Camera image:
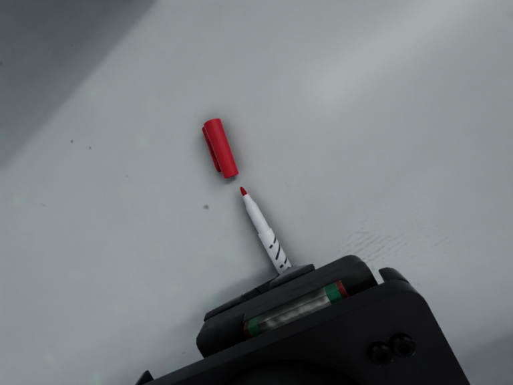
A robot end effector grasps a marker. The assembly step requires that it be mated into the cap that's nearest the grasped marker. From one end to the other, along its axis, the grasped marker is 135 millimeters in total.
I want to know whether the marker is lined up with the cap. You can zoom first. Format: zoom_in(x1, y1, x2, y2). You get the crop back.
zoom_in(190, 160, 290, 260)
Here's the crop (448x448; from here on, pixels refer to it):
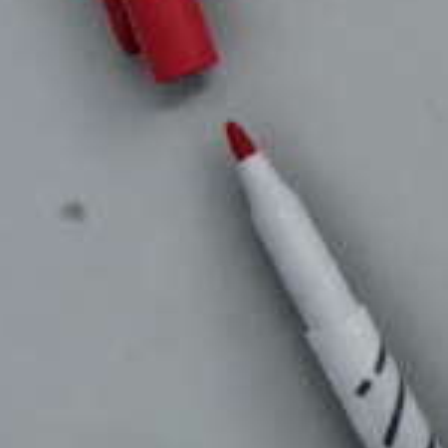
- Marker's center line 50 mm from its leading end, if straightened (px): [334, 412]
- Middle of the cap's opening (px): [188, 74]
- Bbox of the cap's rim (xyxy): [159, 64, 216, 84]
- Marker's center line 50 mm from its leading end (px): [379, 403]
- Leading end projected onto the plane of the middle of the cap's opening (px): [209, 67]
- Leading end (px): [228, 121]
